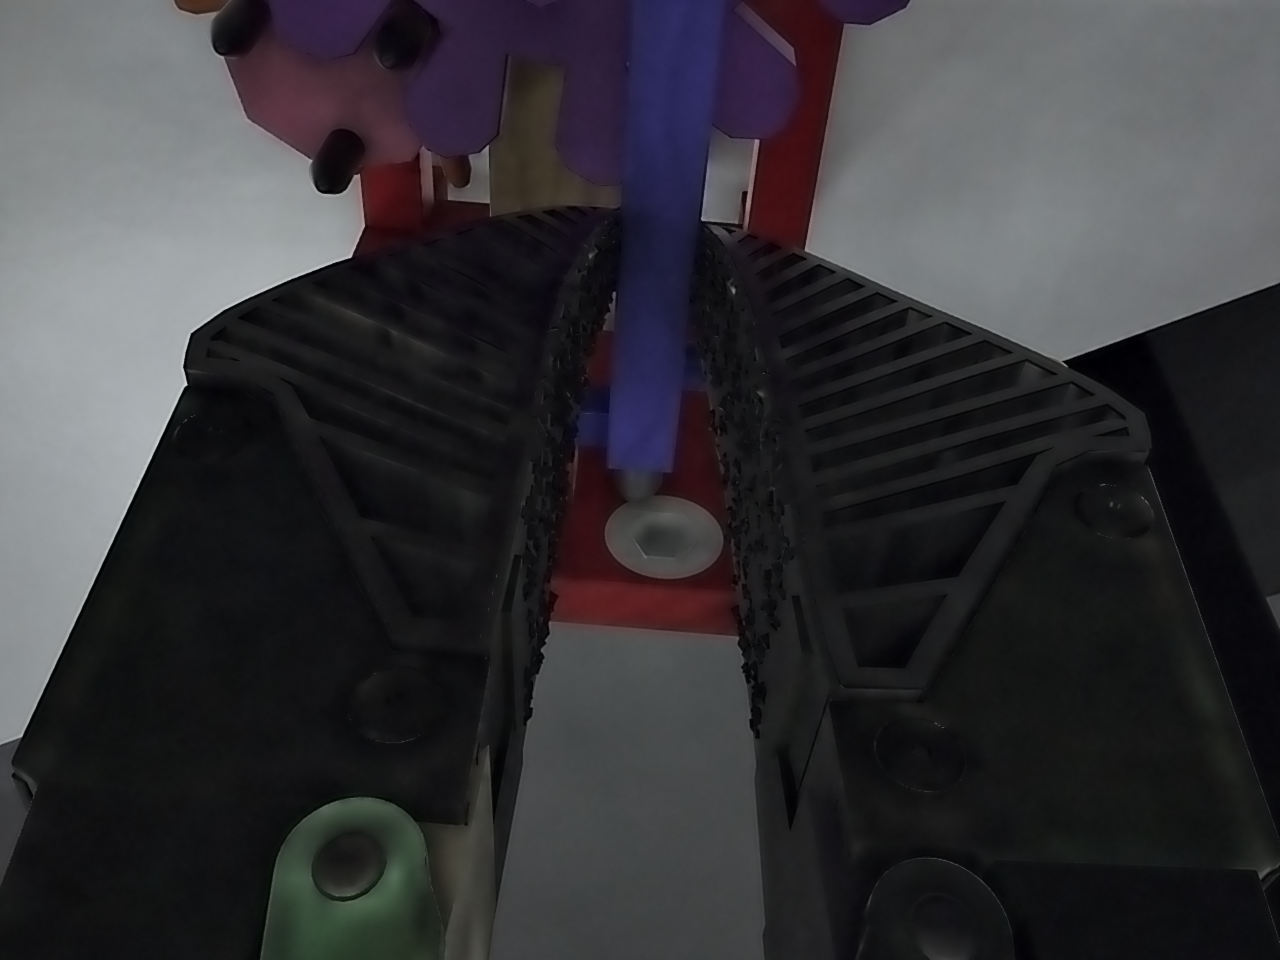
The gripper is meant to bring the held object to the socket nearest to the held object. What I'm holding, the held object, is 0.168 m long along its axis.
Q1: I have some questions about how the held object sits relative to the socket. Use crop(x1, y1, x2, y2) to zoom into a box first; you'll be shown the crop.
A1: crop(460, 260, 780, 580)
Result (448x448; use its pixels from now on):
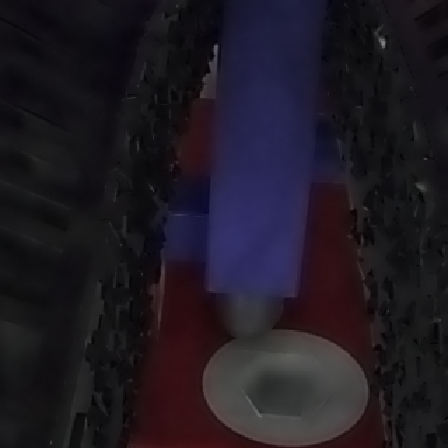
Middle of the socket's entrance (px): [285, 388]
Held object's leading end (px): [247, 325]
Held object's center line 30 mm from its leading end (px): [269, 67]
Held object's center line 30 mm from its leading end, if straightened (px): [271, 45]

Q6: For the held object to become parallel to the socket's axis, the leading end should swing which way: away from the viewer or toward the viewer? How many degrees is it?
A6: Toward, 5.4 degrees

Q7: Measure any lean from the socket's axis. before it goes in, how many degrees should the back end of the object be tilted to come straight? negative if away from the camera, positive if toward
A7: -5.4°
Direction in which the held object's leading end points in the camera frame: [-0.06, 0.68, 0.73]

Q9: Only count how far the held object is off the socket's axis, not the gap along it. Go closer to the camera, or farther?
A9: Closer.
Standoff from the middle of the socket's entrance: 3 mm
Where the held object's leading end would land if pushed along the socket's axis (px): [245, 351]
